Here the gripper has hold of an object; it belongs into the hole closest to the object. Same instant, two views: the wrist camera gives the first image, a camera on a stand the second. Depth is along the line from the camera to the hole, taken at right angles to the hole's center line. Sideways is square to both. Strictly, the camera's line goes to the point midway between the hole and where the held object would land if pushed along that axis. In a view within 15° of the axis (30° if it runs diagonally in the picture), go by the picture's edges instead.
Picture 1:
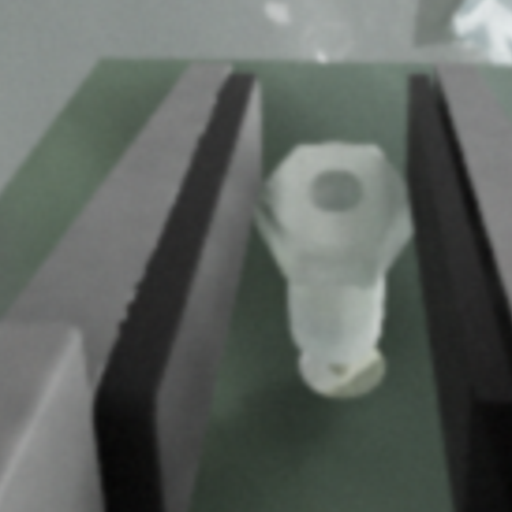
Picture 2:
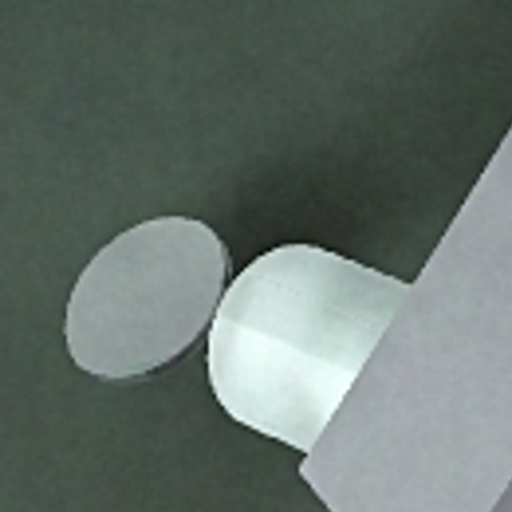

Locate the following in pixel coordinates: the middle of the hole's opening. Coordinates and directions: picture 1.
(342, 362)
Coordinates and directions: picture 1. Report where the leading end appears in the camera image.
(335, 325)
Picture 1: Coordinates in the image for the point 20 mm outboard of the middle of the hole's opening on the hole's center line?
(343, 241)
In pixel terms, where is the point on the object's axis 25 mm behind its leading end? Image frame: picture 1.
(335, 190)
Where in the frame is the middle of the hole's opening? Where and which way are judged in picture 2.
(148, 301)
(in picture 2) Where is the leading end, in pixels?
(276, 334)
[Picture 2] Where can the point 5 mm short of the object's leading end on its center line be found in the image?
(330, 356)
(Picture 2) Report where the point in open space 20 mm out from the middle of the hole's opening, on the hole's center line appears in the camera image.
(322, 470)
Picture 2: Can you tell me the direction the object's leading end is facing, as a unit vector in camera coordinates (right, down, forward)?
[-0.56, -0.25, 0.79]
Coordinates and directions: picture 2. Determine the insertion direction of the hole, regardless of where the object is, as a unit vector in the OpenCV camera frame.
[-0.46, -0.47, 0.75]
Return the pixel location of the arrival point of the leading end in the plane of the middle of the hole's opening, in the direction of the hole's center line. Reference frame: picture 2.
(189, 251)
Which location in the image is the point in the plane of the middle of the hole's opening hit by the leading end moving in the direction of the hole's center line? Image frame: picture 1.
(335, 385)
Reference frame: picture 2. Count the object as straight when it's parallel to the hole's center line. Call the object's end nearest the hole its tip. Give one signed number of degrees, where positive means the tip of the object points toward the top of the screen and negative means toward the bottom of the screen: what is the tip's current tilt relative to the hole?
-13
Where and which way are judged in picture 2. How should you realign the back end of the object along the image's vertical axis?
Tilt it down
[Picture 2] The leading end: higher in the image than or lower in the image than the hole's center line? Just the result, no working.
higher
